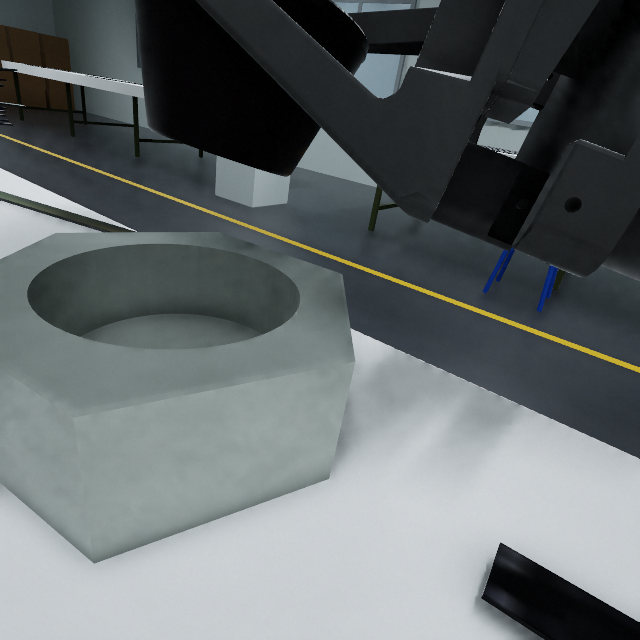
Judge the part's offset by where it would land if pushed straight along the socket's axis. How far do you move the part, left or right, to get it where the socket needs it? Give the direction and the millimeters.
11.1 mm left
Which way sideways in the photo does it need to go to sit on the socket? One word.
left
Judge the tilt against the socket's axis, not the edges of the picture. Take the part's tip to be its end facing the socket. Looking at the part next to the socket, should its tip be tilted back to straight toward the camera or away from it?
Its tip should be tilted back away from the camera.
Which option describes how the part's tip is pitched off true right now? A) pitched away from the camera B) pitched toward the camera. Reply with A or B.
B
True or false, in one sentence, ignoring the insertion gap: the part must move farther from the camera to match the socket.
False, it must not move farther from the camera.
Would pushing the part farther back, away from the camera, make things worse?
Yes
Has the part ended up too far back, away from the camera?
Yes
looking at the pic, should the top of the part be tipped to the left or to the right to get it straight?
left
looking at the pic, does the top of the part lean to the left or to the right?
right
